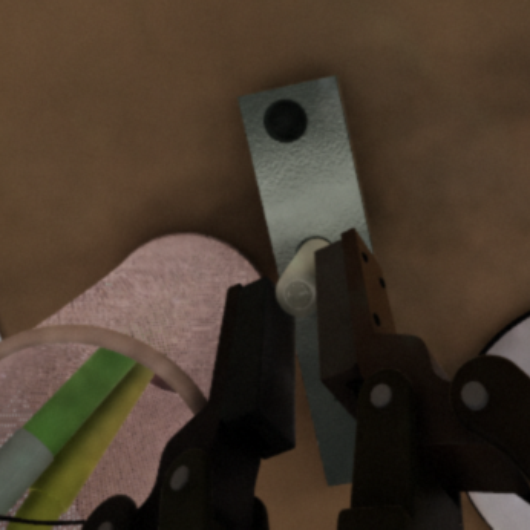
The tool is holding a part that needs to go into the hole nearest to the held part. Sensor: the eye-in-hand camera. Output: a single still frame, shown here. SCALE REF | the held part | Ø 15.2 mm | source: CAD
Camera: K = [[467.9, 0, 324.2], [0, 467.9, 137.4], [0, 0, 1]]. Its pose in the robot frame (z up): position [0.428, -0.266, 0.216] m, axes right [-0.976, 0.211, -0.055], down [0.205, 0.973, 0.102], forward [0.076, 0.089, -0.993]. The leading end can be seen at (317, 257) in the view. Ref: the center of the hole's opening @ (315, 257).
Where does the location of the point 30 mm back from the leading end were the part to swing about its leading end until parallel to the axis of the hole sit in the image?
(311, 290)

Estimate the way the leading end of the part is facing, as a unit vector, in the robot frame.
[-0.07, 0.08, -0.99]

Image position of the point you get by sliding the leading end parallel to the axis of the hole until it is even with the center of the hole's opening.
(319, 249)

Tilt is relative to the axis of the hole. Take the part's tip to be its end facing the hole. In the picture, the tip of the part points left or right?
right

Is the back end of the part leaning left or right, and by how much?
Left, 5.5°

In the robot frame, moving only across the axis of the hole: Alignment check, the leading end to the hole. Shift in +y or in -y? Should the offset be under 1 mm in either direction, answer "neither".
+y

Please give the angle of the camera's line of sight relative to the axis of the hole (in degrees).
20.6°

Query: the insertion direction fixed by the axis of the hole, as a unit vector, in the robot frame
[0.00, 0.00, -1.00]

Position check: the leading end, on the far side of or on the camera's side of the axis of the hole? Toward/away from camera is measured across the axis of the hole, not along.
Camera's side

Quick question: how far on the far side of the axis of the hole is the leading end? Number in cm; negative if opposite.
-0.3

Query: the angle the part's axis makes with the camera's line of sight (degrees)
19.0°

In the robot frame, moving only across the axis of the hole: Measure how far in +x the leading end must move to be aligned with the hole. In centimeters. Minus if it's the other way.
+0.2

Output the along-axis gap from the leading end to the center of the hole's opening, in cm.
0.9 cm

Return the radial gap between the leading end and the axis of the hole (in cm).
0.3 cm
